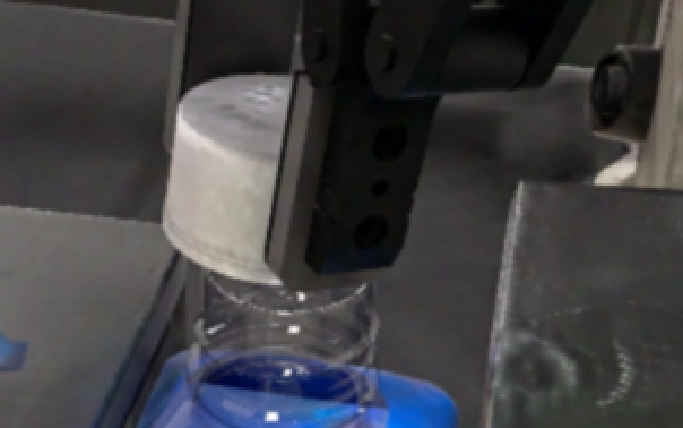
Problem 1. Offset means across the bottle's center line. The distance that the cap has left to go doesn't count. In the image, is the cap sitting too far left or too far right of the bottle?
Left
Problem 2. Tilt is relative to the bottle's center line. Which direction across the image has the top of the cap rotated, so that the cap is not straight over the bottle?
Right
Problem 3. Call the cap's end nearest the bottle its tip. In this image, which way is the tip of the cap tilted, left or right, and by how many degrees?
Left, 6 degrees
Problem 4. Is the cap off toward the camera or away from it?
toward
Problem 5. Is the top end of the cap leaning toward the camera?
No
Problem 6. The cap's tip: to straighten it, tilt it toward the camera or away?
Away, by 2°.
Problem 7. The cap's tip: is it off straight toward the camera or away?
Toward, by 2°.
